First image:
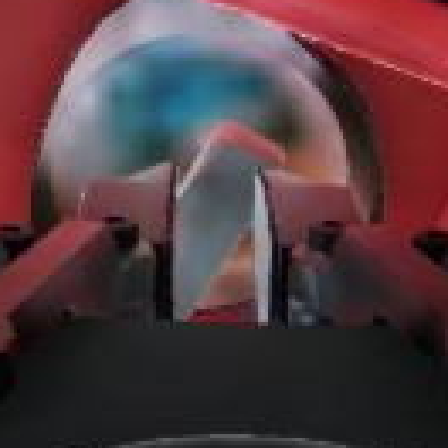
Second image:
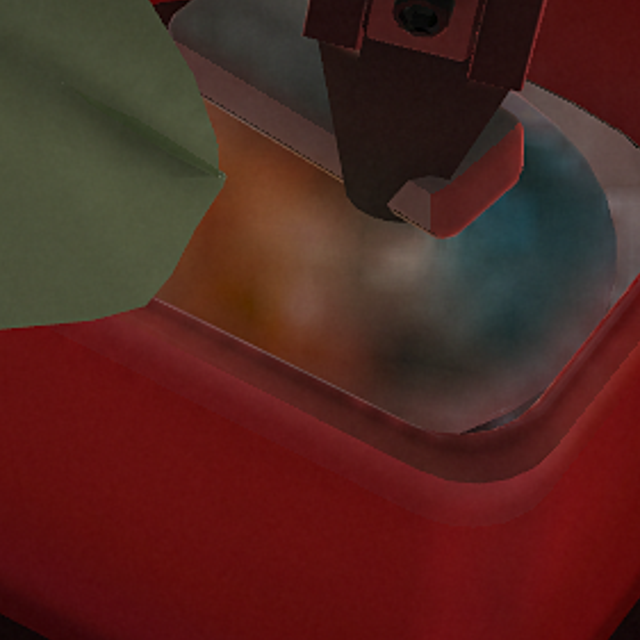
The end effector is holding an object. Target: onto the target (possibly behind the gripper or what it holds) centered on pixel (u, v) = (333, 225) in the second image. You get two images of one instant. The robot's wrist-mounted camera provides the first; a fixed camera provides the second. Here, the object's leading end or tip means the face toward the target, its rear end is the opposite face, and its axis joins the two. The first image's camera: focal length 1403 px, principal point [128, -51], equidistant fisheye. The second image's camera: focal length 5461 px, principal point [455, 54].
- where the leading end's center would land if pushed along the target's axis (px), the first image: [204, 182]
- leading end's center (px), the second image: [344, 131]
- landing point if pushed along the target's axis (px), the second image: [337, 223]
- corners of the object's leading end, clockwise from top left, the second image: [162, 81], [245, 14], [528, 182], [447, 254]
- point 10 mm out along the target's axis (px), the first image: [205, 207]
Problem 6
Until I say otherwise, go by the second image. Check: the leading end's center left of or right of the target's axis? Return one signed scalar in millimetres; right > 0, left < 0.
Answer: 0.4
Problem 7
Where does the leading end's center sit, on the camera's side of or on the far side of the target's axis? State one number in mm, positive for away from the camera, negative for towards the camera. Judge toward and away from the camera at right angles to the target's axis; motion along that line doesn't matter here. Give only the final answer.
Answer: 0.3
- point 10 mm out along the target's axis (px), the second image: [338, 154]
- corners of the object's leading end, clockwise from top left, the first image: [223, 114], [286, 146], [184, 303], [124, 274]
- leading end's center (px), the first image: [203, 212]
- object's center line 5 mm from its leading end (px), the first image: [203, 225]
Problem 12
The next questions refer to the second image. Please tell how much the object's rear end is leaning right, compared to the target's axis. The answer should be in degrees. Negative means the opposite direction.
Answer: -3
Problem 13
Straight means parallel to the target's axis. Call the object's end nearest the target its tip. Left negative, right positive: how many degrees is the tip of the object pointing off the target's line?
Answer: 3°
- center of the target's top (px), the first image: [206, 184]
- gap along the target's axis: 13.0 mm
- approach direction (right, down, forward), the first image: [0.07, -0.23, 0.97]
